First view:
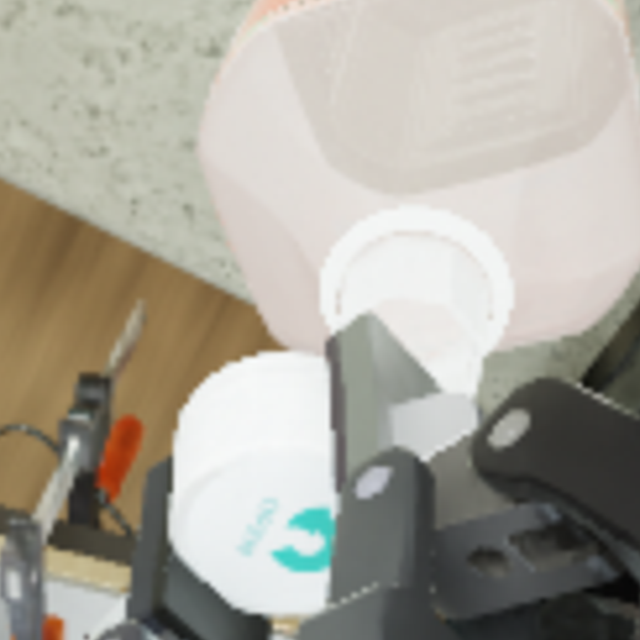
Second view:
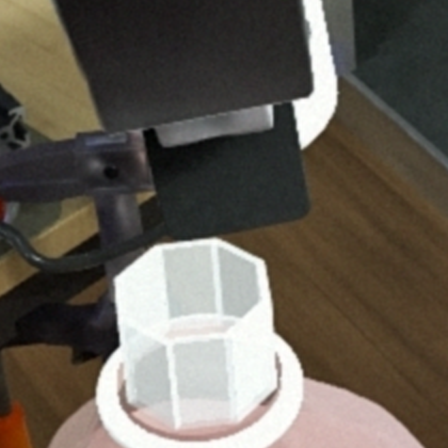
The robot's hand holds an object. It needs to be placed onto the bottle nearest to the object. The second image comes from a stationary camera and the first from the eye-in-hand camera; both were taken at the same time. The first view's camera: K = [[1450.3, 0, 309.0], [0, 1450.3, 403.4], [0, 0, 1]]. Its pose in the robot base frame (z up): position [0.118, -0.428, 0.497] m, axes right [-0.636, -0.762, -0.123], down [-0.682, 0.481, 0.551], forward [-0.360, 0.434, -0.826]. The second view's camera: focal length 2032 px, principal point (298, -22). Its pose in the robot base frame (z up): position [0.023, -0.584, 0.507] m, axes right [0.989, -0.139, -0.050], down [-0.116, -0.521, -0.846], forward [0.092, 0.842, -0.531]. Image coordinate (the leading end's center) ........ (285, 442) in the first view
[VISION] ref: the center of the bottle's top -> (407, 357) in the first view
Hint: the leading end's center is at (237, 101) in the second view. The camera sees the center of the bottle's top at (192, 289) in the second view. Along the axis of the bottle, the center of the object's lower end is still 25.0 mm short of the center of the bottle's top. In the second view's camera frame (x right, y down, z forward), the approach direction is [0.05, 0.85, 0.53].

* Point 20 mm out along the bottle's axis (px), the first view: (398, 427)
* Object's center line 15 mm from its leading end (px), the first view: (285, 503)
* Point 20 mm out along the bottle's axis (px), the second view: (182, 186)
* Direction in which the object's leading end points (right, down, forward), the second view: [0.11, 0.77, 0.63]
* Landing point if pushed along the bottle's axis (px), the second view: (247, 229)
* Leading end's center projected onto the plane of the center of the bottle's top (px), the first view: (306, 352)
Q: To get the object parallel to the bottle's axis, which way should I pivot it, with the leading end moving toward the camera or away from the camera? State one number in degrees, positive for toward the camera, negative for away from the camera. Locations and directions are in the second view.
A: 7
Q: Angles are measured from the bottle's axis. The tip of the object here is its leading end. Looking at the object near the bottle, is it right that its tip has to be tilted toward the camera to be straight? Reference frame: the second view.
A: Yes
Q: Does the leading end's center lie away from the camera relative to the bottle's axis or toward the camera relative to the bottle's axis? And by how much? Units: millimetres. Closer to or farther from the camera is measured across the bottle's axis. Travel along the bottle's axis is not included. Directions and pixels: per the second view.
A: 13 mm away
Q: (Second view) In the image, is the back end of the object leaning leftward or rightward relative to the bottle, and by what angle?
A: Leftward, 4°
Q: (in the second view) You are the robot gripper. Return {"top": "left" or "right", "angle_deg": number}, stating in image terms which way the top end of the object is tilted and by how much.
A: {"top": "left", "angle_deg": 4}
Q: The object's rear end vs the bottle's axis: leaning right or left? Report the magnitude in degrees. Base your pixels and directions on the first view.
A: 8° right
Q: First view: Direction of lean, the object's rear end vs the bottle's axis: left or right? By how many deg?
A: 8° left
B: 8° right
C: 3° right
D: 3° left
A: B
